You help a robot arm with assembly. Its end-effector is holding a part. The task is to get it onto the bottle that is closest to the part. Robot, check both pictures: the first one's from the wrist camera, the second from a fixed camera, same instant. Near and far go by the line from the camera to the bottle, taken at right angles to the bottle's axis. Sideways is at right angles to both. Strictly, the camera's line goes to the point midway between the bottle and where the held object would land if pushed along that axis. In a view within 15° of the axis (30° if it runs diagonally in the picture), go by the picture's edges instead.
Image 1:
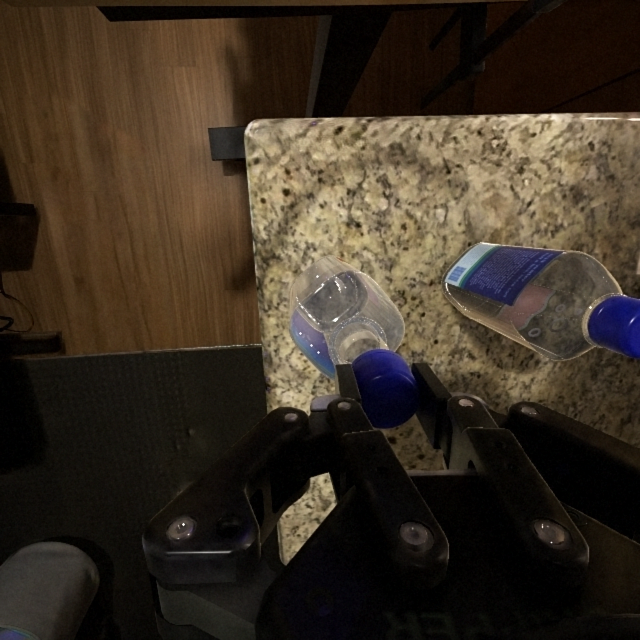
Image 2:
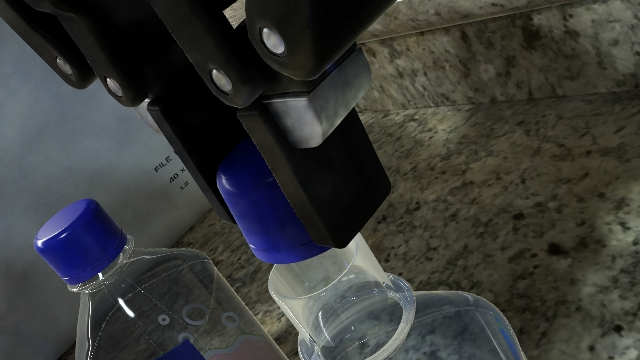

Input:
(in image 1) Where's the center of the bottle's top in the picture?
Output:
(365, 359)
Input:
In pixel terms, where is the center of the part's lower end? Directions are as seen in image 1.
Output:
(377, 377)
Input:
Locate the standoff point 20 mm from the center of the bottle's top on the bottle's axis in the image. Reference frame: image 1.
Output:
(374, 376)
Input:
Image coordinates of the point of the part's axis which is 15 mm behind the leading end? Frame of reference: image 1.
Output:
(384, 394)
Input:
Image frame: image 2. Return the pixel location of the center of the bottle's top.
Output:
(314, 262)
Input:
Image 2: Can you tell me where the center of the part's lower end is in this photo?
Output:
(309, 222)
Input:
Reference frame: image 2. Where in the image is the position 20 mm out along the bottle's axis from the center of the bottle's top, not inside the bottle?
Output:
(271, 198)
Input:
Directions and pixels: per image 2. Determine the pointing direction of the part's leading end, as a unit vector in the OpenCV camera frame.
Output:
[0.38, 0.81, 0.45]
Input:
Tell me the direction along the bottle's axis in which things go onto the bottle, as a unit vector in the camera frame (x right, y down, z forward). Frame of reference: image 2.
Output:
[0.47, 0.76, 0.45]
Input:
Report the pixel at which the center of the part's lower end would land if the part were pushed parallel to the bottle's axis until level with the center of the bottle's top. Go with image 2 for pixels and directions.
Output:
(319, 237)
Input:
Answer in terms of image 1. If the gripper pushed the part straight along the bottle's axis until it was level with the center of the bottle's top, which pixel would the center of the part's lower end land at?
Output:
(375, 373)
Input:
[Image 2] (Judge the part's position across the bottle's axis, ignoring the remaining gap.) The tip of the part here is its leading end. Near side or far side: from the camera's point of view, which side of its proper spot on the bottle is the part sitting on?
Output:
Far side
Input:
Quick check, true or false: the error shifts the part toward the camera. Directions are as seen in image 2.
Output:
False
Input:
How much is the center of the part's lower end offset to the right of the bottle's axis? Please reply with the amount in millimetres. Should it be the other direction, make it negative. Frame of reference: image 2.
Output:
4
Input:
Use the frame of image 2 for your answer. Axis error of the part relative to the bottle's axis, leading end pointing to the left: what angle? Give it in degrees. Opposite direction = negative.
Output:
6.1
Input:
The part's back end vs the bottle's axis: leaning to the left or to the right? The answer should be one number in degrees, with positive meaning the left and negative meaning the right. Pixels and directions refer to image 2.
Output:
-6.1
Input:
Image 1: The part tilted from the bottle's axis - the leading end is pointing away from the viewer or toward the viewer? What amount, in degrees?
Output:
2.9° toward
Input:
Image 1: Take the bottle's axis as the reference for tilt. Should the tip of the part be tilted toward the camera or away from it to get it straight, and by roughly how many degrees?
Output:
Away from the camera, 2.9°
